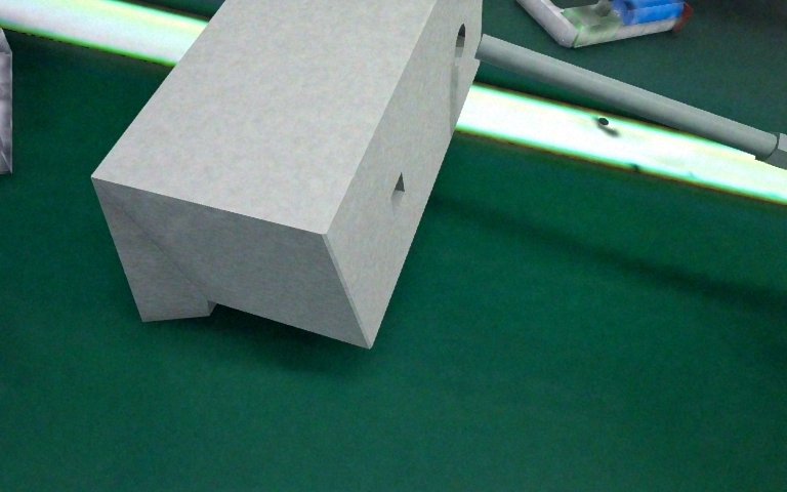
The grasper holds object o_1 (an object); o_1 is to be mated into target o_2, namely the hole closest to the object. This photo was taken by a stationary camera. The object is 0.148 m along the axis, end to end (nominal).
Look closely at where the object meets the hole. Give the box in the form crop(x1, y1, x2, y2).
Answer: crop(390, 0, 560, 170)
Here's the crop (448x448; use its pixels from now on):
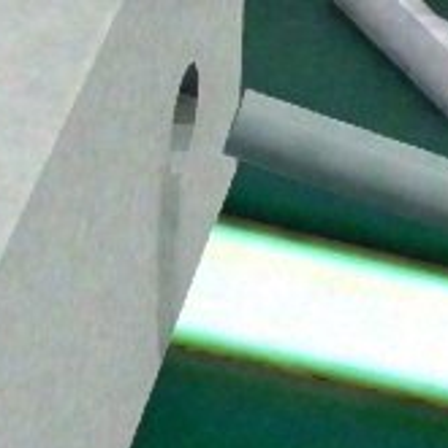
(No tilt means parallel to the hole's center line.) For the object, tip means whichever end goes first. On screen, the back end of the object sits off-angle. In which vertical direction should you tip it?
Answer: Up
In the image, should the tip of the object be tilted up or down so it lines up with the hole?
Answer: down
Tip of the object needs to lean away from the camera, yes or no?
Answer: Yes
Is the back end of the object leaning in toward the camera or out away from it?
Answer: away
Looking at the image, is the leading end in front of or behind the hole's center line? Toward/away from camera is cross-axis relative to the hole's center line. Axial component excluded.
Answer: in front
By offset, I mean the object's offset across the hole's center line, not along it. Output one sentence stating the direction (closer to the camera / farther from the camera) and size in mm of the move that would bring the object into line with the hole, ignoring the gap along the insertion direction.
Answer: Move it 6.5 mm farther from the camera.
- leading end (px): [234, 121]
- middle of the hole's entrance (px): [184, 119]
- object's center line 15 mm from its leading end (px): [365, 166]
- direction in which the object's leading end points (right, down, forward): [-0.95, -0.32, -0.03]
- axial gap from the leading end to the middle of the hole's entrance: 6.9 mm
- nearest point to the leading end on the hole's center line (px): [243, 127]
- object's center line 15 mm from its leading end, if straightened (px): [374, 140]
